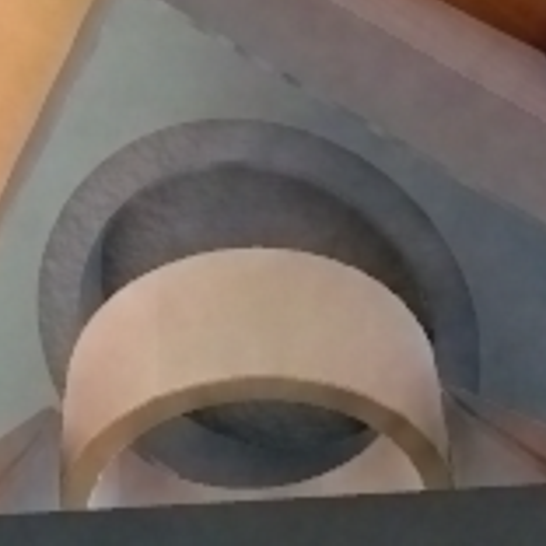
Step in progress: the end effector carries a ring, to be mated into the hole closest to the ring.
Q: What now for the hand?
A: Tilt the ring's rear end 16° left and 13° closer to the camera, pivoting on its leading end. Move the ring 1.5 mm left and 1.1 mm farther from the camera. Then push it straight in.
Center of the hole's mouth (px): [251, 333]
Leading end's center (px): [251, 384]
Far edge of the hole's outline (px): [207, 488]
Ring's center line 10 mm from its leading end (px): [255, 472]
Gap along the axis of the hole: 9.5 mm
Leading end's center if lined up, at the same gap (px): [235, 387]
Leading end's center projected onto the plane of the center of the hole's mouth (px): [265, 330]
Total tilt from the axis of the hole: 20°
